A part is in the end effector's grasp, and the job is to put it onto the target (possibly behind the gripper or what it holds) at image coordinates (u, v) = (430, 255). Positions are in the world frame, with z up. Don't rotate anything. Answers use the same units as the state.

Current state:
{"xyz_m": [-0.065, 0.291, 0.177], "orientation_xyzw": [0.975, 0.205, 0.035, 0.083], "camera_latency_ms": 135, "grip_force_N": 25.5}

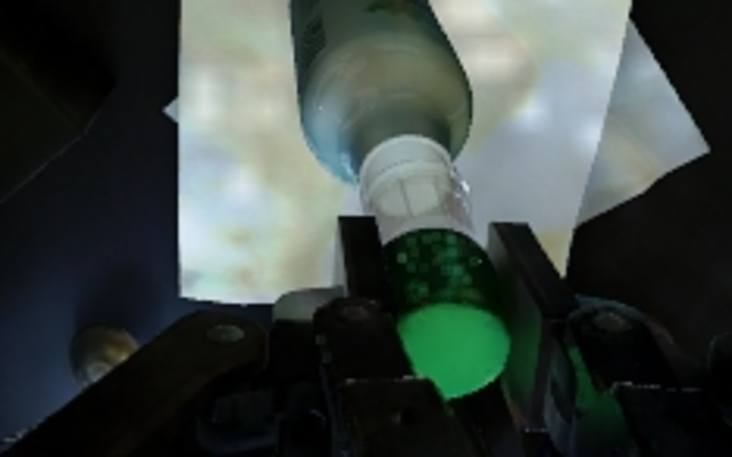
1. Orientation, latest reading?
[0.975, 0.205, 0.035, 0.083]

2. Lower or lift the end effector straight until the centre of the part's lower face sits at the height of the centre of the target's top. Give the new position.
[-0.065, 0.291, 0.165]
